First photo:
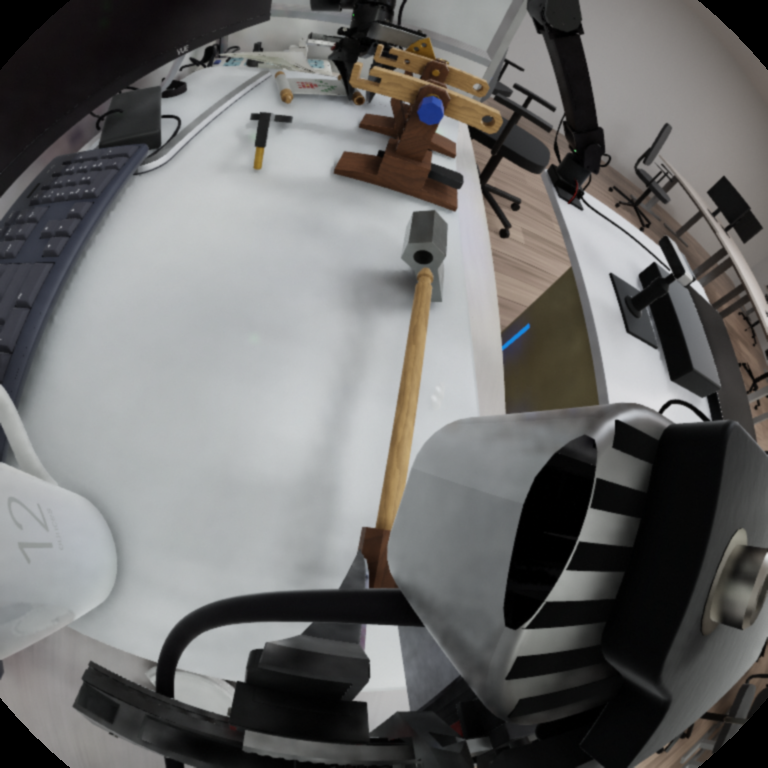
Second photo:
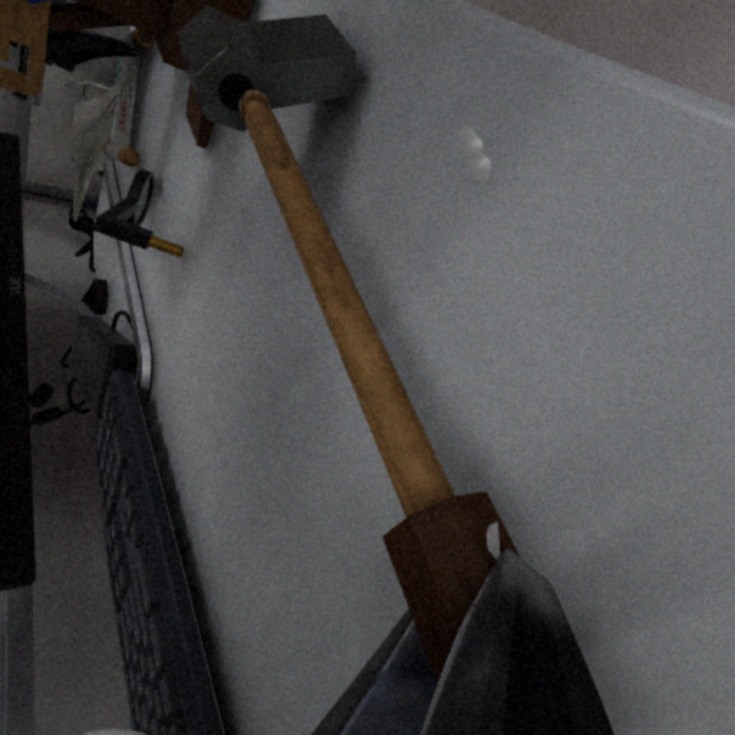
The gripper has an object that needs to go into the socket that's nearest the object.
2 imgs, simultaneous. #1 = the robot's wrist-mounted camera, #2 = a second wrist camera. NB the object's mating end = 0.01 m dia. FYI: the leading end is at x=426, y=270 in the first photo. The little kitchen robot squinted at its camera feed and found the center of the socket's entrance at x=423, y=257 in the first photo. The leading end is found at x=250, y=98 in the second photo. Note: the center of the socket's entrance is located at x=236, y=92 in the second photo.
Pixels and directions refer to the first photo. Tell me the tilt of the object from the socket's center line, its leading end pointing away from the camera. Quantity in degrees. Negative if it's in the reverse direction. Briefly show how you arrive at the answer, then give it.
Leading end at x=426, y=270
50 mm back along its center line: x=417, y=334
If it were straight, that would be at x=418, y=336
The difference has a component of 1.2 px closer to the camera
At about 1.03 px/mm, that's 1.2 / 1.03 = 1.2 mm
Its tail end leans asin(1.2 / 50) = 1° that way, so its leading end points farther from the camera
=> 1
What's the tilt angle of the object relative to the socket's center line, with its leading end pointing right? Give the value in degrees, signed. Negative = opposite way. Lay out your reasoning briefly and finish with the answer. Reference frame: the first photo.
Leading end at x=426, y=270
50 mm back along its center line: x=417, y=334
If it were straight, that would be at x=418, y=336
The difference has a component of 1.6 px left
At about 1.85 px/mm, that's 1.6 / 1.85 = 0.9 mm
Its tail end leans asin(0.9 / 50) = 1° that way, so its leading end points right
=> 1
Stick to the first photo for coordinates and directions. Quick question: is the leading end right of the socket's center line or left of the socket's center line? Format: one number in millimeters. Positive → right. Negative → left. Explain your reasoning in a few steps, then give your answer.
Leading end at x=426, y=270, socket at x=423, y=257
Gap along the axis ≈ 9.3 mm
Pushed straight in, it lands at x=427, y=260
Its miss has a component of 4.2 px right
Scale that way ≈ 1.57 px/mm
Offset = 4.2 / 1.57 = 2.7 mm
=> 2.7
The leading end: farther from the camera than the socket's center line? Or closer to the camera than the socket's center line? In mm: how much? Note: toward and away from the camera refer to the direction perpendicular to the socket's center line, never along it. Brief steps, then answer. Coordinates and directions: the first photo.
The first photo: leading end at x=426, y=270, socket at x=423, y=257
The second photo: leading end at x=250, y=98, socket at x=236, y=92
Let g be the gap along the axis, d the offset away from the first photo's camera, and s the offset to the right in the first photo
s ≈ 2.7 mm
In the first photo it looks 8.1 mm out along the axis: 0.68 g + 0.73 d - 0.01 s = 8.1
In the second photo it looks 3.5 mm across the axis (right is positive): 0.87 d + 0.49 s = 3.5
Solving: g = 9.3 mm, d = 2.5 mm
=> Farther, 2.5 mm
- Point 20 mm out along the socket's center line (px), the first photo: x=420, y=279
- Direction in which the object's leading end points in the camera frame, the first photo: [0.17, -0.88, 0.44]
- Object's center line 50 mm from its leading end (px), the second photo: x=289, y=186
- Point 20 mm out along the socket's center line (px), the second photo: x=250, y=122
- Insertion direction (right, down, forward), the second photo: [-0.37, -0.77, 0.51]
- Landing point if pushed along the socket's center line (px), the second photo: x=244, y=85
